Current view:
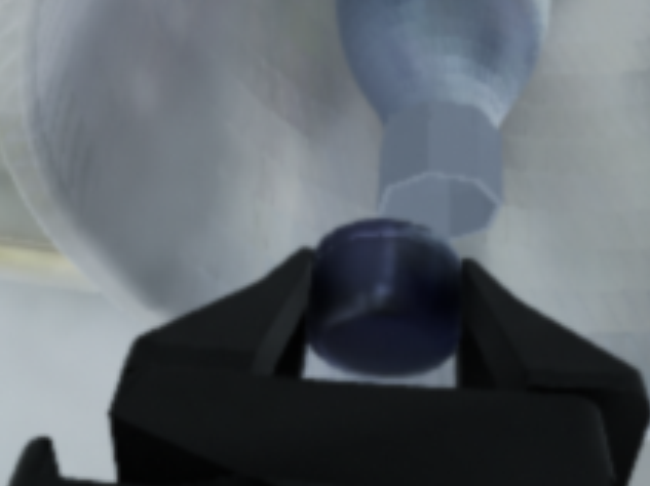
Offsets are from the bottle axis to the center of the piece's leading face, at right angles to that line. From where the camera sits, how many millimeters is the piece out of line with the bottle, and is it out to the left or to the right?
11.8 mm, to the left

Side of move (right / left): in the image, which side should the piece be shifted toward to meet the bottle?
Right

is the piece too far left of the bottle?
yes

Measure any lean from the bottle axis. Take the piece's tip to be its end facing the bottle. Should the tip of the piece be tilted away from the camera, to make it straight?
No

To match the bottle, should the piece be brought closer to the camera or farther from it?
Closer

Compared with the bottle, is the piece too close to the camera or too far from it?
Too far
